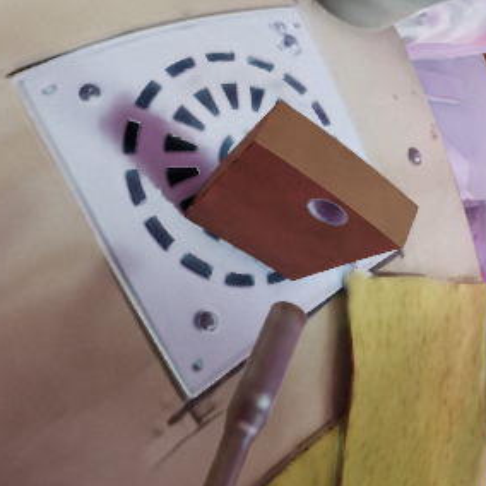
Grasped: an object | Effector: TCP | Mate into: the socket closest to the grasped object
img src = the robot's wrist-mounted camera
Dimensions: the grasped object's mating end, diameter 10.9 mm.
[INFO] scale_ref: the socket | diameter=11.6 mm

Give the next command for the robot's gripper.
Tilt the object's rear end 10° farther from the camera, pivoting on its leading end. Move the object 2 mm left. Then guide it straight in.
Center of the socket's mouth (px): (327, 212)
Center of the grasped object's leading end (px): (290, 310)
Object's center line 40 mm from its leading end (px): (236, 440)
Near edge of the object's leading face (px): (294, 302)
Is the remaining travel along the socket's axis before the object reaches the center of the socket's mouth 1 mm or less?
No
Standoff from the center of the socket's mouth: 35 mm
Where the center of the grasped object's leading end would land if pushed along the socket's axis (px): (333, 215)
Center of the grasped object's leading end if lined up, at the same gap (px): (282, 307)
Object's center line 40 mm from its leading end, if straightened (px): (233, 441)
